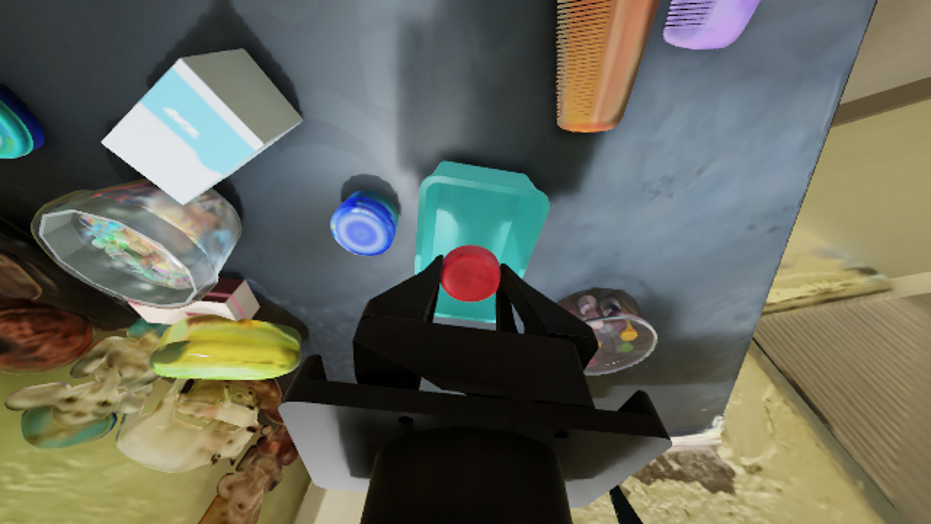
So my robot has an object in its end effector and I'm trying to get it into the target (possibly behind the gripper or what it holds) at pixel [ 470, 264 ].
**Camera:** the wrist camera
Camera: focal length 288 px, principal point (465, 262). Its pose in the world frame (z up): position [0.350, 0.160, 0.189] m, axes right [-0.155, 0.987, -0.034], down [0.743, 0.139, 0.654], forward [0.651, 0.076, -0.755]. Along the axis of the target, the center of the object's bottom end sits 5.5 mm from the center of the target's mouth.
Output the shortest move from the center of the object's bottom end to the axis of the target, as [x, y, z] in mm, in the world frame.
[0.6, 0.3, 0.0]

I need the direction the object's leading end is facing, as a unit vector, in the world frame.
[0.11, 0.01, -0.99]

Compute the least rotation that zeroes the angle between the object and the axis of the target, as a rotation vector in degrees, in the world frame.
[0, 7, 0]

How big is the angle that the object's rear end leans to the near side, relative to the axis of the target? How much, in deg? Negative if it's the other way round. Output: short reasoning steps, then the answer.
Leading end at (470, 269)
10 mm back along its center line: (470, 280)
If it were straight, that would be at (470, 281)
The difference has a component of 1.4 px to the near side
At about 1.25 px/mm, that's 1.4 / 1.25 = 1.1 mm
Its rear end leans asin(1.1 / 10) = 6° that way, so its leading end points to the far side
So: +6

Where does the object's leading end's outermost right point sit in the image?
(500, 270)

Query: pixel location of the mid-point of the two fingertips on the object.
(470, 267)

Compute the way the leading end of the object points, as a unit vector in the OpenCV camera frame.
[0.02, -0.57, 0.82]

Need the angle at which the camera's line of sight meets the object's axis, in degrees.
36

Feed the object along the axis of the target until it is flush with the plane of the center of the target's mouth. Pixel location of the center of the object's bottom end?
(470, 263)

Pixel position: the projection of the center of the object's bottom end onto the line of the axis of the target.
(470, 270)

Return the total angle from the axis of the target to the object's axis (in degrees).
7
